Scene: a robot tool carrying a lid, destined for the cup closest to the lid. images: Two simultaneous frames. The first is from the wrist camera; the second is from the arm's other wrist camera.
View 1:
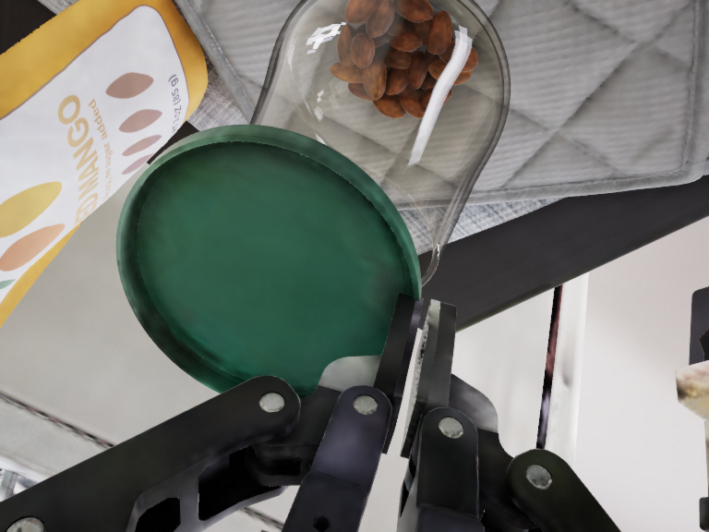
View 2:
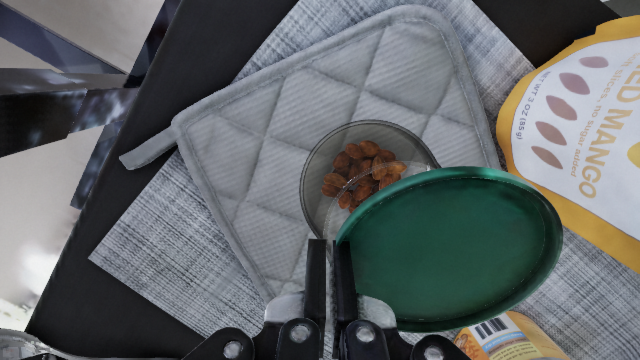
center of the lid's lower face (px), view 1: [268, 278]
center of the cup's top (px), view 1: [328, 236]
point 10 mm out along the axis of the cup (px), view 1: [318, 261]
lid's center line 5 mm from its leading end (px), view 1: [262, 287]
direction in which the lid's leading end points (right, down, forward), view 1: [0.21, -0.51, 0.83]
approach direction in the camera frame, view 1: [0.28, -0.77, 0.57]
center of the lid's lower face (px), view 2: [438, 257]
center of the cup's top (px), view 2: [398, 234]
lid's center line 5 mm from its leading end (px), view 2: [442, 267]
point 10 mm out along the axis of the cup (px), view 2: [403, 243]
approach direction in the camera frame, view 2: [-0.06, -0.26, 0.97]
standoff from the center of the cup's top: 21.2 mm
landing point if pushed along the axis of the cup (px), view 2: [422, 236]
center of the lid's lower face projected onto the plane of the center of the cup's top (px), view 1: [293, 225]

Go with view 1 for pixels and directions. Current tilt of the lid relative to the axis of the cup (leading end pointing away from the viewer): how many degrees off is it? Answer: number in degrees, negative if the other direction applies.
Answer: 22

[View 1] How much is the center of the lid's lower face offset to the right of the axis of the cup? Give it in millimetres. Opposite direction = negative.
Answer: -11.5

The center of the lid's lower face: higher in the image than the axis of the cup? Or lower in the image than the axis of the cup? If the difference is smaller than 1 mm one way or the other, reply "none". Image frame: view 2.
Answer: lower

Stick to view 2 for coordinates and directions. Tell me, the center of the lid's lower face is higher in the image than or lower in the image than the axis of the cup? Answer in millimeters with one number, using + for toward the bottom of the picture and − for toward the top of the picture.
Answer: 1.5

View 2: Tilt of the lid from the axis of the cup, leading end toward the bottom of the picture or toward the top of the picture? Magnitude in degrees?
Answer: up, 22°

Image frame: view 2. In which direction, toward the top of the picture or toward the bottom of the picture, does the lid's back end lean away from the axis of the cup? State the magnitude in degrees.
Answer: down, 22°
